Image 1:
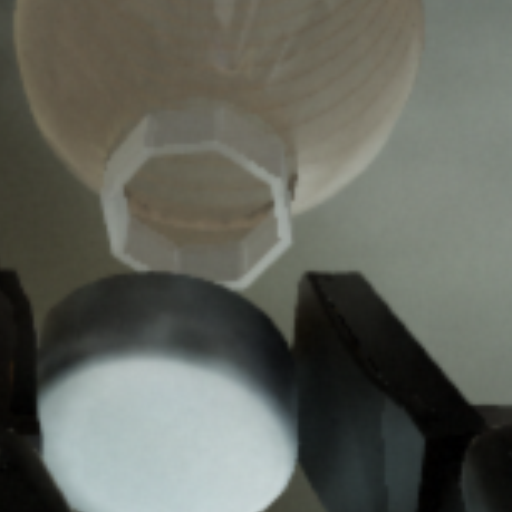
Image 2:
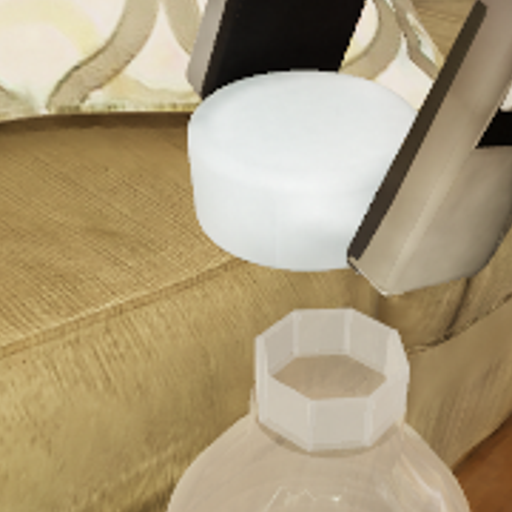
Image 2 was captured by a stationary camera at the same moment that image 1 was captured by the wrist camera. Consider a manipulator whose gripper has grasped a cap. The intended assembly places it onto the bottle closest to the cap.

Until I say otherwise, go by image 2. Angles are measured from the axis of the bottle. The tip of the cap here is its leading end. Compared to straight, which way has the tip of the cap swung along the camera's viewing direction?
Away from the camera

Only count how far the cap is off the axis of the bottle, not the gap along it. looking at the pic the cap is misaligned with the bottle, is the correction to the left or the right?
to the right

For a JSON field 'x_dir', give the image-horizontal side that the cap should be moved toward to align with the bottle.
right

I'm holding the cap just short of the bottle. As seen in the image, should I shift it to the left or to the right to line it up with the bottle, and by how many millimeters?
To the right, 4.5 mm

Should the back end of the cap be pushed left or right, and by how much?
Right, 3°
